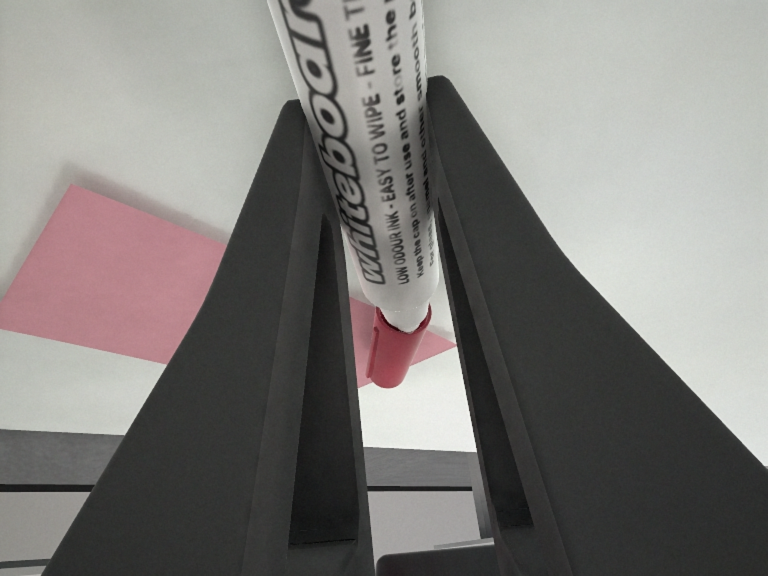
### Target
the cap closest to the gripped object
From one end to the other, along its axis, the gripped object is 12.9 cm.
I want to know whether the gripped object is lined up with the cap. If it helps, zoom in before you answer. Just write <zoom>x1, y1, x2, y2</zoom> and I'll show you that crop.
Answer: <zoom>340, 270, 510, 440</zoom>
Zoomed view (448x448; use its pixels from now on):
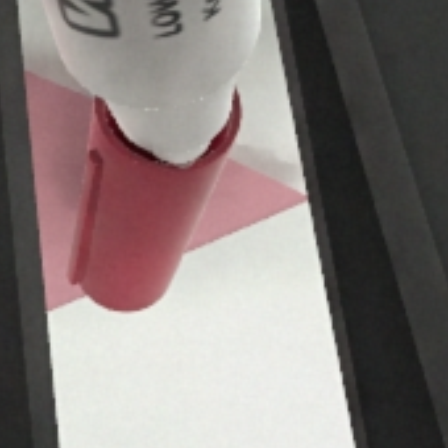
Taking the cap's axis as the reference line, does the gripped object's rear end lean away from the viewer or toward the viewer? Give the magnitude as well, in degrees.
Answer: 4° toward
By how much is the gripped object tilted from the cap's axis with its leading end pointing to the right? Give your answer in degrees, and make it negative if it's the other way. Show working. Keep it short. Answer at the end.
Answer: Leading end at (184, 164)
20 mm back along its center line: (164, 55)
If it were straight, that would be at (221, 55)
The difference has a component of 54.5 px to the left
At about 12.07 px/mm, that's 54.5 / 12.07 = 4.5 mm
Its rear end leans asin(4.5 / 20) = 13° that way, so its leading end points to the right
=> 13
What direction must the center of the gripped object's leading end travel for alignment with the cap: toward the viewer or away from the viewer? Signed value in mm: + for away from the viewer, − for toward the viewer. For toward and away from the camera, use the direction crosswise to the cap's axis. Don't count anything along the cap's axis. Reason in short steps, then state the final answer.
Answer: Leading end at (184, 164), cap at (168, 103)
Gap along the axis ≈ 4.5 mm
Pushed straight in, it lands at (177, 184)
Its miss has a component of 74.7 px toward the viewer
Scale that way ≈ 8.53 px/mm
Offset = 74.7 / 8.53 = 8.8 mm
=> 8.8
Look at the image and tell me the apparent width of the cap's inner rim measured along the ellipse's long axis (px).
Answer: 132
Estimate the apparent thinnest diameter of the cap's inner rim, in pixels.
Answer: 112
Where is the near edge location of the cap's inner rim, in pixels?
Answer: (151, 159)
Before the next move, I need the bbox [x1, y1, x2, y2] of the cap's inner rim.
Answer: [104, 48, 233, 162]
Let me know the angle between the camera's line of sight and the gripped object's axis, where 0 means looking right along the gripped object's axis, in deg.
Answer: 27
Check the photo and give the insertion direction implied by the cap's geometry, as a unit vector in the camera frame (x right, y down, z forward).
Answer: [-0.10, 0.54, 0.84]
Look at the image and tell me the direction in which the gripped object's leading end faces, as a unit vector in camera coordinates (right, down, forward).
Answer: [0.13, 0.53, 0.83]
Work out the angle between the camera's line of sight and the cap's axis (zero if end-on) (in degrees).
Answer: 31
